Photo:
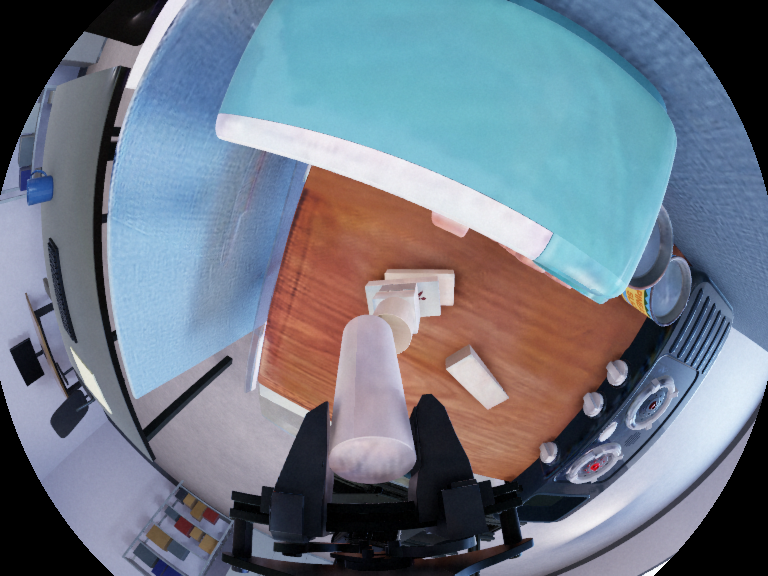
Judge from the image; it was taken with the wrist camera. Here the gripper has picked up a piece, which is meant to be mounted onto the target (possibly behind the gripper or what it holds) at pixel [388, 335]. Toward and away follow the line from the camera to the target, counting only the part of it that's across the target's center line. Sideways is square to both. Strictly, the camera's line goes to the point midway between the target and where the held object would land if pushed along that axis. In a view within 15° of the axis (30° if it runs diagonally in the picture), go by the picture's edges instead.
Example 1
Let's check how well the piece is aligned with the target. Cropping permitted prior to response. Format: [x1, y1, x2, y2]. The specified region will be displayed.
[180, 240, 450, 510]
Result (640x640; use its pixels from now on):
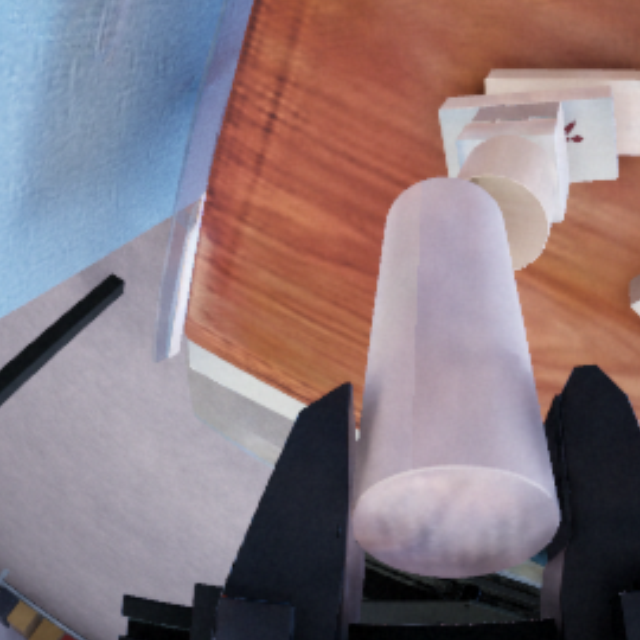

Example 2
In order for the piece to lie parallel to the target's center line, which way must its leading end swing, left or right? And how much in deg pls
14° right
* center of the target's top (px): [493, 225]
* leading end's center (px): [444, 229]
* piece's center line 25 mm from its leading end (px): [446, 285]
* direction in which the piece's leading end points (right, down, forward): [-0.07, -0.33, 0.94]
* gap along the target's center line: 9.0 mm
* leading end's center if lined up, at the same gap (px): [486, 242]
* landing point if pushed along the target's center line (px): [452, 213]
